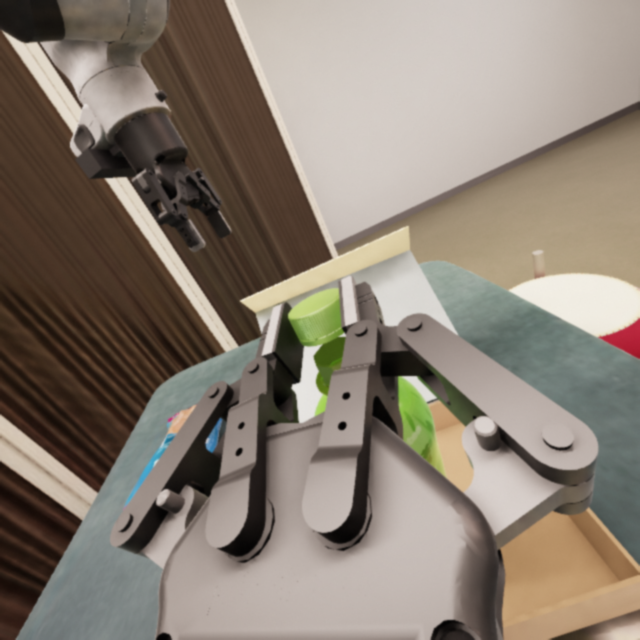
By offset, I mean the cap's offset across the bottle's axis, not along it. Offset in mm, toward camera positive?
-4.2 mm
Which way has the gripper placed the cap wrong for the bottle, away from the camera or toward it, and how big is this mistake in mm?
Away from the camera, 4.2 mm.
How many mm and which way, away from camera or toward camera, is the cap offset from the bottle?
4.2 mm away from the camera.
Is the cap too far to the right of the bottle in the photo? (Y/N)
Y
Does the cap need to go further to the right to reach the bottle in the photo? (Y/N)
N
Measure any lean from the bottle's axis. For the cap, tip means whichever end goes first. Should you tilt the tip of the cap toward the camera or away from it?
away
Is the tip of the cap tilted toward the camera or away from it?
toward
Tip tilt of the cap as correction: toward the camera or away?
As correction, the tip should be tilted 7° away from the camera.
